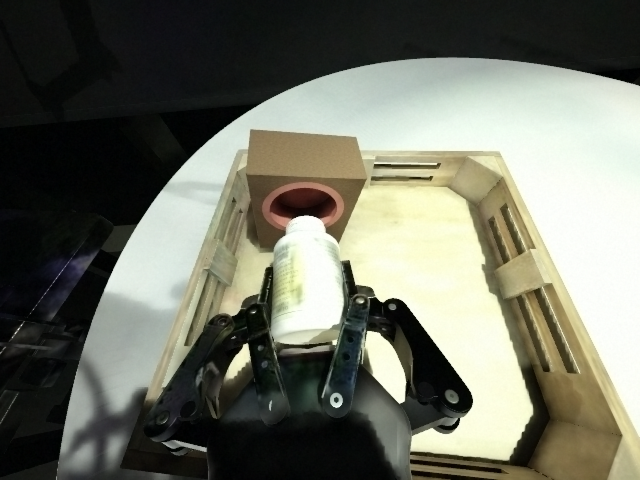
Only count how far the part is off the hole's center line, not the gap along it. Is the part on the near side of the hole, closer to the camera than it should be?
No
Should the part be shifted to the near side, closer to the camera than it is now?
Yes
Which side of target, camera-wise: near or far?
Far.
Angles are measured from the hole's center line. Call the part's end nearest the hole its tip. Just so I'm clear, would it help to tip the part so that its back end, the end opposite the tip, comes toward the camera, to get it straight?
No
